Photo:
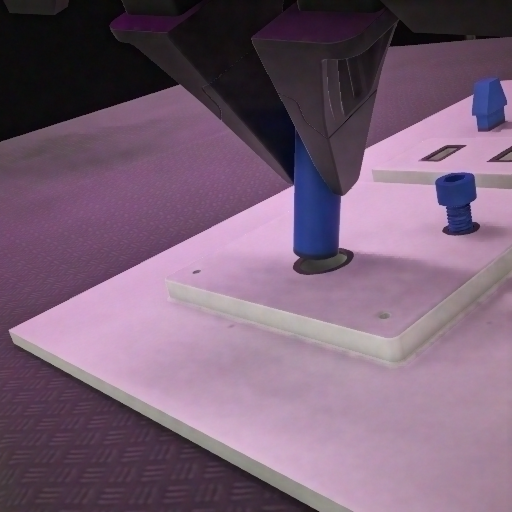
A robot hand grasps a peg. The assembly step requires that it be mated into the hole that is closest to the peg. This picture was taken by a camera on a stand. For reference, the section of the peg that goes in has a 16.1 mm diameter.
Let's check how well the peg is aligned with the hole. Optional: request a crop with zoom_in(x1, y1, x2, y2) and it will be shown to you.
zoom_in(250, 160, 420, 330)
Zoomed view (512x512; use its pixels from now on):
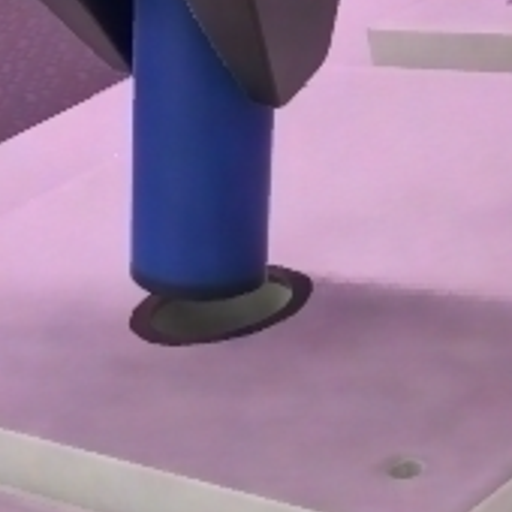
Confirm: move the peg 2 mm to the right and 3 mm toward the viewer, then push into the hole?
Not yet. Swing the peg's top 13 degrees to the left, pivoting on its bottom. Then make that move, and push it straight in.
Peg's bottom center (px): (198, 278)
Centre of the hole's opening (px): (220, 303)
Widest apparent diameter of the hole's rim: 146 px
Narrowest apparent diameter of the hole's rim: 56 px
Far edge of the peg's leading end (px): (192, 253)
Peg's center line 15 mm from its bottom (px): (201, 157)
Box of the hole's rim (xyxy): [148, 273, 292, 335]
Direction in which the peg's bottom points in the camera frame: [0.01, 0.93, 0.37]
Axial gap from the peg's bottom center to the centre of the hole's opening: 3 mm
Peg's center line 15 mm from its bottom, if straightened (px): (171, 160)
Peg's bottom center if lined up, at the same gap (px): (215, 282)
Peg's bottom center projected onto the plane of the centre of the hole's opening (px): (202, 299)
